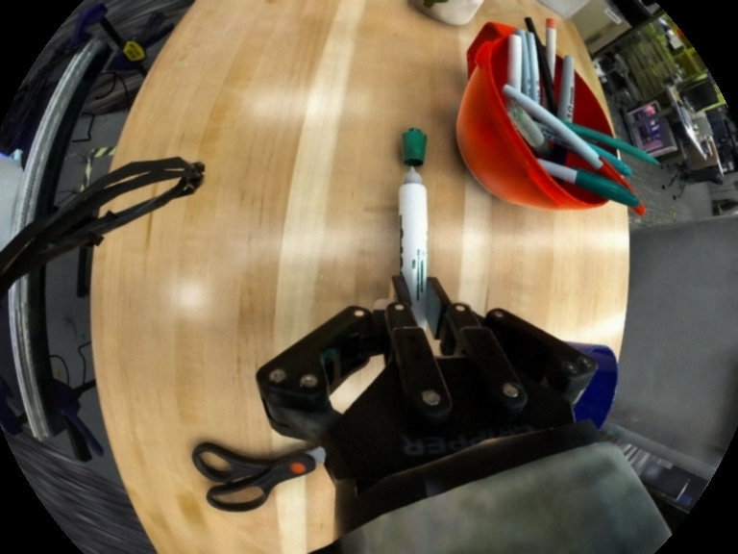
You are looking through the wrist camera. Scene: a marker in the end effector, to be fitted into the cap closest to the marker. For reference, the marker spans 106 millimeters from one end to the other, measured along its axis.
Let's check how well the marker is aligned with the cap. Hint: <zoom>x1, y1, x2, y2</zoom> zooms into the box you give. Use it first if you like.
<zoom>340, 100, 460, 220</zoom>
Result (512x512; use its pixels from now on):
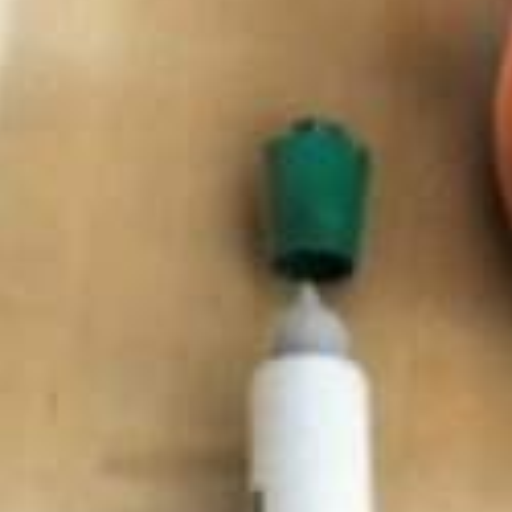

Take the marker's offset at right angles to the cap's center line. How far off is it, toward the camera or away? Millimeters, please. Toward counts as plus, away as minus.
+14.3 mm

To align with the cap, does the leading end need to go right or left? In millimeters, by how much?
right, 1.0 mm

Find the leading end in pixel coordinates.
(306, 284)

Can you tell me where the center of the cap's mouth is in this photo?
(313, 266)

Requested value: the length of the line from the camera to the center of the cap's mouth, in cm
20.3 cm

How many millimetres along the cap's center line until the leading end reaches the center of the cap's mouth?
9.6 mm

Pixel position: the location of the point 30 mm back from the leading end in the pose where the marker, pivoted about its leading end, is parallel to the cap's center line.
(300, 467)

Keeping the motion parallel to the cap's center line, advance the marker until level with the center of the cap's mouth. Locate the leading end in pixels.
(308, 230)

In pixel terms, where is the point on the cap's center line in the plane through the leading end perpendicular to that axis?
(312, 318)

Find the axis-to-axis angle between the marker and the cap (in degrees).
3 degrees
